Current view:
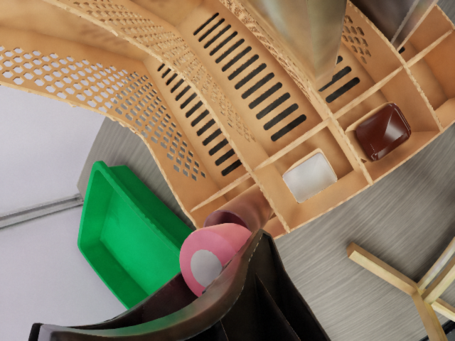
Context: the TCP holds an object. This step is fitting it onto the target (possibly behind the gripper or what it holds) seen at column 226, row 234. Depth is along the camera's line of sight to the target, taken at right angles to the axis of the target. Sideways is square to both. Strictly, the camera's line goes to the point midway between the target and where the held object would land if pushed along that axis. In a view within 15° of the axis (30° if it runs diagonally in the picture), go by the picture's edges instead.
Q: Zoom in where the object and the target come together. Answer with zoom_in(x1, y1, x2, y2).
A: zoom_in(180, 161, 360, 341)
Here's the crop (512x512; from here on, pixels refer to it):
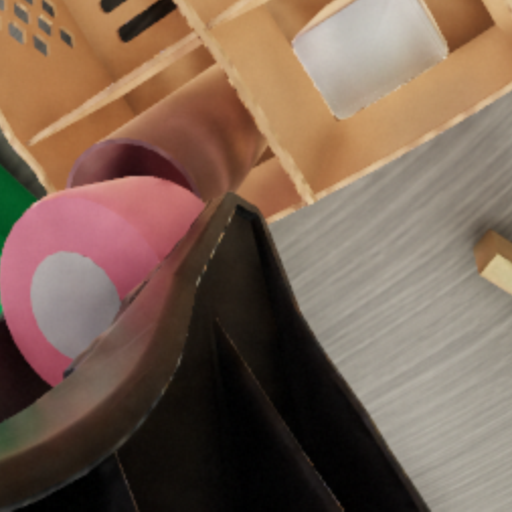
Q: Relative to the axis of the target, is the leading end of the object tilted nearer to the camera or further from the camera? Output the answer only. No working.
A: further
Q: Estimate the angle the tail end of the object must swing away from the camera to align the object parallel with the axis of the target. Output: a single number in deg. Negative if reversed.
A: 3
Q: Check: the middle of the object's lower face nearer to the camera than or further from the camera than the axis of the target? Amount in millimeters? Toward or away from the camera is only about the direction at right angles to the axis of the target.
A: 12 mm nearer
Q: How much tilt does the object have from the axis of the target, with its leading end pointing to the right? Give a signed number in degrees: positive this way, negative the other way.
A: 15
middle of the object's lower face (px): (147, 275)
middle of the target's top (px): (131, 209)
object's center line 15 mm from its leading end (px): (106, 294)
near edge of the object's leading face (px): (212, 210)
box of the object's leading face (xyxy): [68, 176, 241, 368]
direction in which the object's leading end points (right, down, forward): [0.55, 0.08, 0.83]
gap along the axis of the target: 33 mm
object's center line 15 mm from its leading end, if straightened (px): (118, 311)
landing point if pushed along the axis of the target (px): (195, 215)
